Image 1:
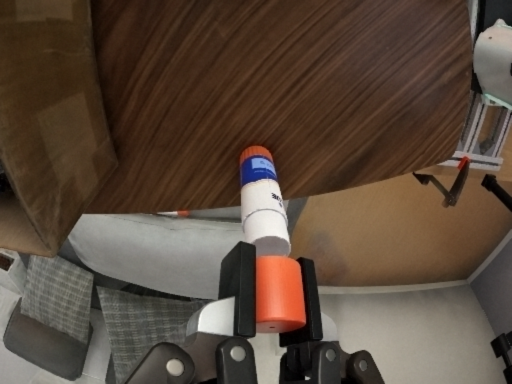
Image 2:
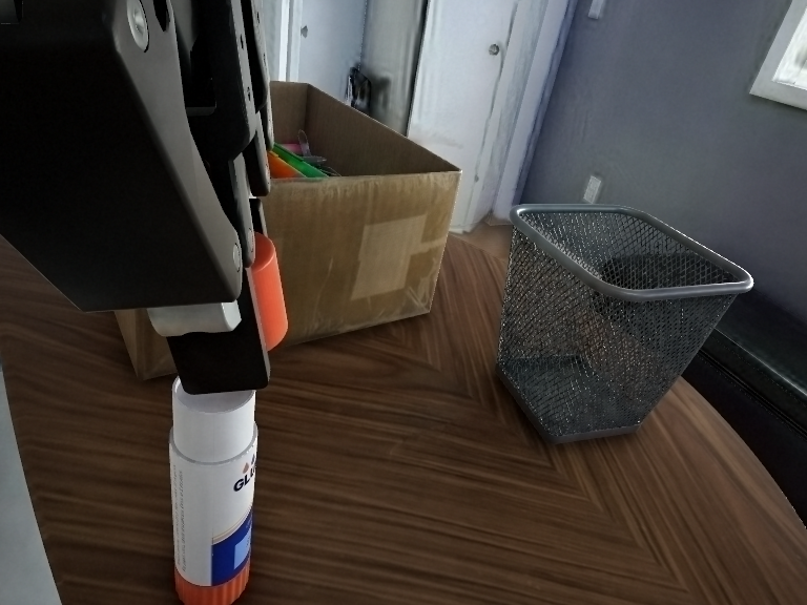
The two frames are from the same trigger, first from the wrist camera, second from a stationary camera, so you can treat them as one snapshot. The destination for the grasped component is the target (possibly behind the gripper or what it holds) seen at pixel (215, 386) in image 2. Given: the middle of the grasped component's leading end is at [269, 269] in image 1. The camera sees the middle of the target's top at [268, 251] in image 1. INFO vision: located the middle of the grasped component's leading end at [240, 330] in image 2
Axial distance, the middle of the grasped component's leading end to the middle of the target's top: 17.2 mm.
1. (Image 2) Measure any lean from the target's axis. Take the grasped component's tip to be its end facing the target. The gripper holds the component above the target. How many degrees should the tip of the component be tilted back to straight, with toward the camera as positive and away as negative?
+1.5°
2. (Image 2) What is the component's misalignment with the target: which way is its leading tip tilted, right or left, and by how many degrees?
Right, 11.5 degrees
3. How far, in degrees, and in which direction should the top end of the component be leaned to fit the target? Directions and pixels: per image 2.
11.5° to the right
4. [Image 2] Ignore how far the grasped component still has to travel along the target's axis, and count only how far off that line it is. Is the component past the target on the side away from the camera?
Yes
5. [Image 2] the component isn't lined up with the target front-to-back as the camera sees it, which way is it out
back, away from the camera
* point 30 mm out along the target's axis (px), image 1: [275, 303]
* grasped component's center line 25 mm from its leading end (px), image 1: [272, 325]
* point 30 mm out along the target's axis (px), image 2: [216, 300]
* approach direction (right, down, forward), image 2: [-0.19, 0.83, 0.52]
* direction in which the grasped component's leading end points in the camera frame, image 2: [0.00, 0.81, 0.59]
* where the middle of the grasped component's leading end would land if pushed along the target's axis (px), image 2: [238, 376]
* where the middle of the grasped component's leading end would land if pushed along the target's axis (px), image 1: [266, 241]
